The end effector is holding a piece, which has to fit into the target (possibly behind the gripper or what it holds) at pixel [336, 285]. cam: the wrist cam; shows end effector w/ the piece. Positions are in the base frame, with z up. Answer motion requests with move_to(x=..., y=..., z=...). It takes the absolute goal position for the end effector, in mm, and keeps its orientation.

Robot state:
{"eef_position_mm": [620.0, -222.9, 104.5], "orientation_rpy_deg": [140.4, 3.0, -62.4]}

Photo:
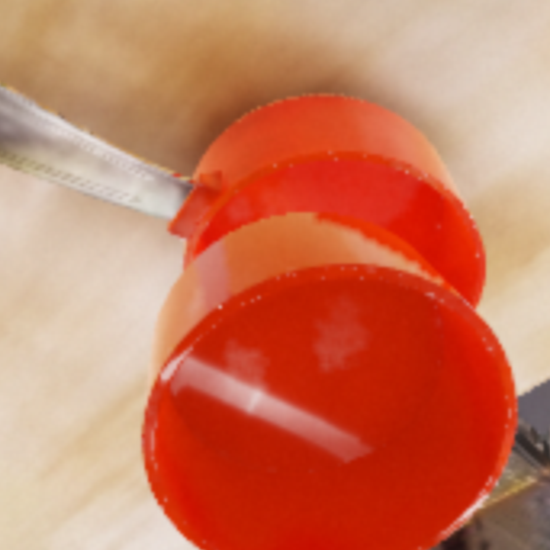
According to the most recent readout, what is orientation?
[140.4, 3.0, -62.4]
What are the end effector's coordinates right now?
[620.0, -222.9, 104.5]
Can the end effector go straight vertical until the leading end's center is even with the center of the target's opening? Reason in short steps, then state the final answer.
Now at [620.0, -222.9, 104.5]
Move by [0.0, 0.0, -34.6]
x: 620.0 + 0.0 = 620.0
y: -222.9 + 0.0 = -222.9
z: 104.5 - 34.6 = 69.9
Final answer: move_to(x=620.0, y=-222.9, z=69.9)
